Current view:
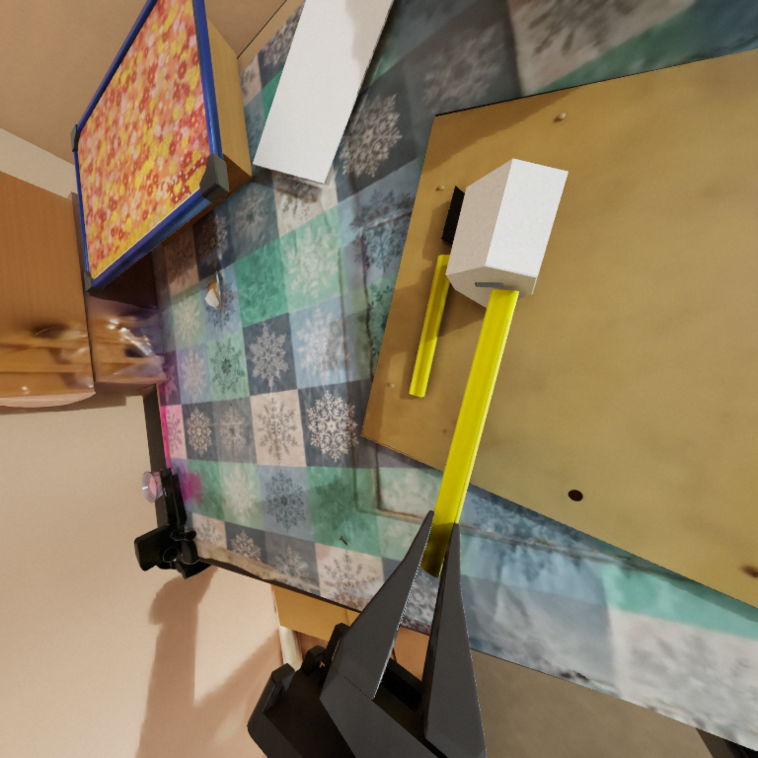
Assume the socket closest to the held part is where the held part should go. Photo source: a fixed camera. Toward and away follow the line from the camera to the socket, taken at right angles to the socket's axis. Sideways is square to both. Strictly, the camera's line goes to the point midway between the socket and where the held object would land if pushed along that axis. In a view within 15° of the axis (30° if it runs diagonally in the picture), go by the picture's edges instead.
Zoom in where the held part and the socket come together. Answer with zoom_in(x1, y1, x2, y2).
zoom_in(430, 240, 560, 370)
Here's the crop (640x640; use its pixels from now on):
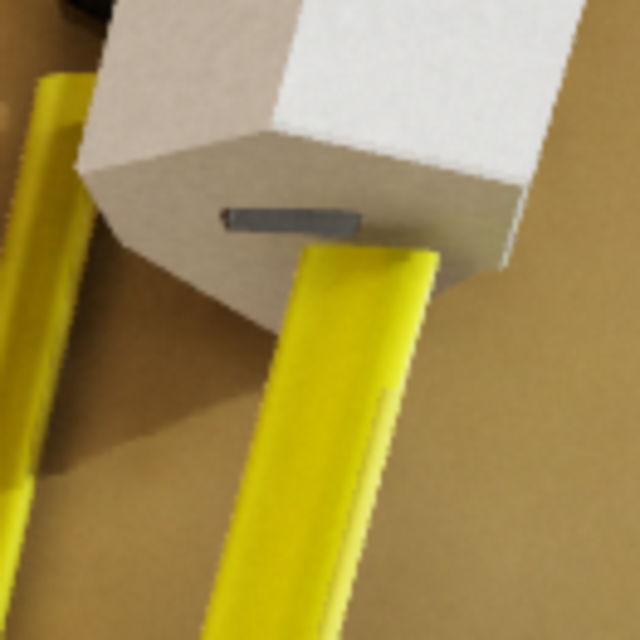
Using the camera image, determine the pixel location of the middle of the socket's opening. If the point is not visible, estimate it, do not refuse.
x=290, y=221
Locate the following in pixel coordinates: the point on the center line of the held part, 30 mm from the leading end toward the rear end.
x=294, y=529
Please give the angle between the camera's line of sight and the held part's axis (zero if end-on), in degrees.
75°
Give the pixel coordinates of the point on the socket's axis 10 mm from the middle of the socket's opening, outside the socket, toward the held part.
x=265, y=313
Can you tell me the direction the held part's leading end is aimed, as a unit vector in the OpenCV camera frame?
[0.18, -0.97, -0.17]
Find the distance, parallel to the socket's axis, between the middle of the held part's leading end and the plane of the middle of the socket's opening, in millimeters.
2.6 mm
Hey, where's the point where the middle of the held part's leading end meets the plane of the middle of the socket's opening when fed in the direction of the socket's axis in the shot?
x=375, y=229
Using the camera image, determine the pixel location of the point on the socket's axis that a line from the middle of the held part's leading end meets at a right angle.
x=283, y=245
